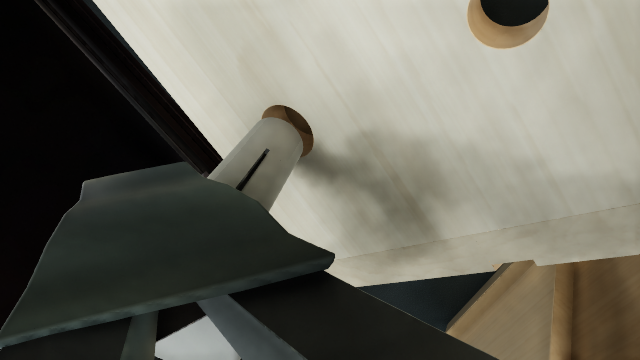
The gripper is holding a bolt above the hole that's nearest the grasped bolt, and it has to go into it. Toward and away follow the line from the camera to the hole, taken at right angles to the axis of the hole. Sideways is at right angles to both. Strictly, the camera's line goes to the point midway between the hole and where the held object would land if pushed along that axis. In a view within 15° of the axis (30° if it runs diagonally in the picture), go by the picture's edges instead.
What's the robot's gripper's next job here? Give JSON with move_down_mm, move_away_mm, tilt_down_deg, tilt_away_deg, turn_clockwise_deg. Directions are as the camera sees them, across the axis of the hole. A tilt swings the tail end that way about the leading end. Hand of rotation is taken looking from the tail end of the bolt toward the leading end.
{"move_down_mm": 0.1, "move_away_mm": -2.0, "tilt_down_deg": -6, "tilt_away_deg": 6, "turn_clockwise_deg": 0}
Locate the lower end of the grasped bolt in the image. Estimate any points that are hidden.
x=278, y=140
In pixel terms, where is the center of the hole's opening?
x=286, y=132
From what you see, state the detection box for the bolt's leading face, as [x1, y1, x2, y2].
[253, 116, 303, 162]
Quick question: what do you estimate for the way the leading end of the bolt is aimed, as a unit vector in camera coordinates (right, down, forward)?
[0.32, -0.61, 0.72]
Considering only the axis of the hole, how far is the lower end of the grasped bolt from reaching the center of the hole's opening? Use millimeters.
2 mm
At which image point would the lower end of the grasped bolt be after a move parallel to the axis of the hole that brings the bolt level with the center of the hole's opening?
x=282, y=135
